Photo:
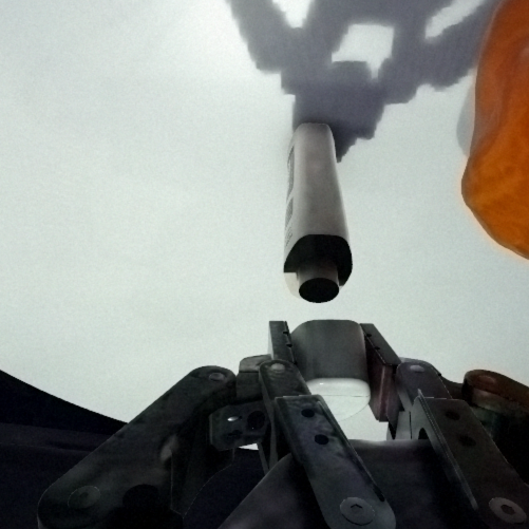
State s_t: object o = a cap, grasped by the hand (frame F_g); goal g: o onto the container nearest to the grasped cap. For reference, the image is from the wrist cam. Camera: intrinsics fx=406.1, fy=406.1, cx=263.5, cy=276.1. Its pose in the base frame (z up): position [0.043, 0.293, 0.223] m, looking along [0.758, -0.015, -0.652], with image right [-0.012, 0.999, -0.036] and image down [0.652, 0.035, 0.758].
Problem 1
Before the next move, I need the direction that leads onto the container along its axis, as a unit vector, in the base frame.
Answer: [0.00, 0.00, -1.00]
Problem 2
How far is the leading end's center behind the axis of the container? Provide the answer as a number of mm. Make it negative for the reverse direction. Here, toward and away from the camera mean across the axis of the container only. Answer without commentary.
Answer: -3
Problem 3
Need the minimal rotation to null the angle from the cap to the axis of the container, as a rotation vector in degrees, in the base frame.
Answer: [3, -5, 0]
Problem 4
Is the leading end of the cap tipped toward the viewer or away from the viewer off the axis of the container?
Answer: toward
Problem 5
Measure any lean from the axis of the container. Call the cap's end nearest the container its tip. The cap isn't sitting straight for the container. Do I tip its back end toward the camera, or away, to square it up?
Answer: Toward
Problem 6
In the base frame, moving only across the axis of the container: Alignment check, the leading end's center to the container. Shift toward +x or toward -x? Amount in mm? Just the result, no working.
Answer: 3 mm +x
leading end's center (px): (322, 347)
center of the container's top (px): (318, 291)
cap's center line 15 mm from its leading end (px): (326, 384)
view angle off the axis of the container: 51°
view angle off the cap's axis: 65°
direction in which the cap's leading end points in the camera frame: [-0.01, -0.82, 0.58]
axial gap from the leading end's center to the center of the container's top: 31 mm
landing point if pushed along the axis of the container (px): (318, 287)
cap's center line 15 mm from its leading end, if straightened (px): (324, 382)
